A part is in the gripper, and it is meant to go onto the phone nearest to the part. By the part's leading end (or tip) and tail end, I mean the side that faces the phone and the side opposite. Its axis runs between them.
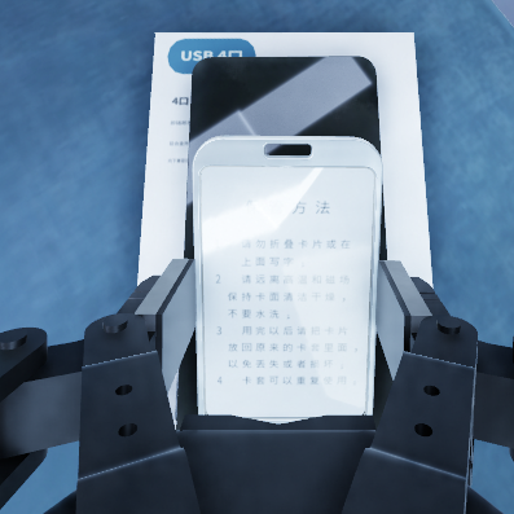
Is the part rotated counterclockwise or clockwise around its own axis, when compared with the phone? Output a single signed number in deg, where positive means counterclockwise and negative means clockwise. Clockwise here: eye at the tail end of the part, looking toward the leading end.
-1.4
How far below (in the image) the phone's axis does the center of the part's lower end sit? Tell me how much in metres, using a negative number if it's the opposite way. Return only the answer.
0.0006
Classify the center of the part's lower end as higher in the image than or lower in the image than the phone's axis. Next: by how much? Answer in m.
lower, 0.0006 m
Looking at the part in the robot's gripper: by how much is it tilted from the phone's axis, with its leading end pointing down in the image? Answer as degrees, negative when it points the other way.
-23.7
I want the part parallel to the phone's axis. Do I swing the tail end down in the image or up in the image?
up
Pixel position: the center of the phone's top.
(286, 275)
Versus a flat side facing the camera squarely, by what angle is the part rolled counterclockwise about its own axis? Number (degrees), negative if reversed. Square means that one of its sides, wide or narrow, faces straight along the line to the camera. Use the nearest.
1.9
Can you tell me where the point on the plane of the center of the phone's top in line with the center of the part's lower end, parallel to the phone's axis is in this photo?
(287, 277)
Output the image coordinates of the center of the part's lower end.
(287, 283)
